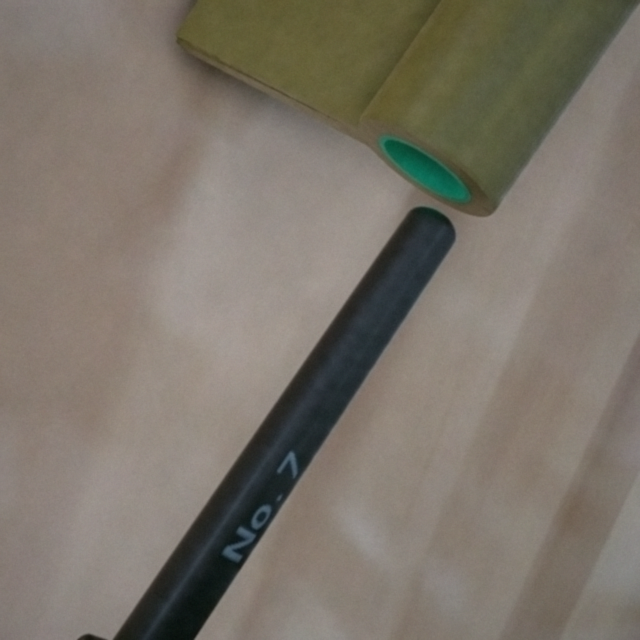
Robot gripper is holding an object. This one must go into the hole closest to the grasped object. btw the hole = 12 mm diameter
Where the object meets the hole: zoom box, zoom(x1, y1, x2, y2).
zoom(300, 130, 610, 440)
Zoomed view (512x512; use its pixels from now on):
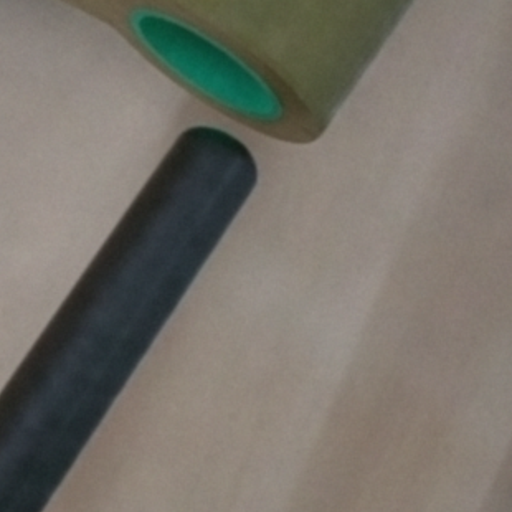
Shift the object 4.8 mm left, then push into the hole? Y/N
No. Tilt the object's back end 8 degrees to the far side, pivoting on its leading end. Then make that move, and guide it straight in.
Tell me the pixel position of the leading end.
[230, 139]
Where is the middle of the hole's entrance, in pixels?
[205, 66]
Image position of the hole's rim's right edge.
[271, 111]
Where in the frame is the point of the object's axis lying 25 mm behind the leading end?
[48, 410]
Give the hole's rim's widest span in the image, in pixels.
159 px
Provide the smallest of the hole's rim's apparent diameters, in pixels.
42 px
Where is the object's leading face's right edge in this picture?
[268, 165]
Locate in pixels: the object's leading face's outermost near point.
[241, 126]
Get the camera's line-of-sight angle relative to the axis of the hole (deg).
75 degrees
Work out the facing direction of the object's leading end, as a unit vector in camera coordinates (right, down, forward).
[0.56, -0.82, 0.14]
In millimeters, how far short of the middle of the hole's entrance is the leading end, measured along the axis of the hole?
3.2 mm
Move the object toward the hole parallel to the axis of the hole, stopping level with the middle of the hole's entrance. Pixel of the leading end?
[254, 105]
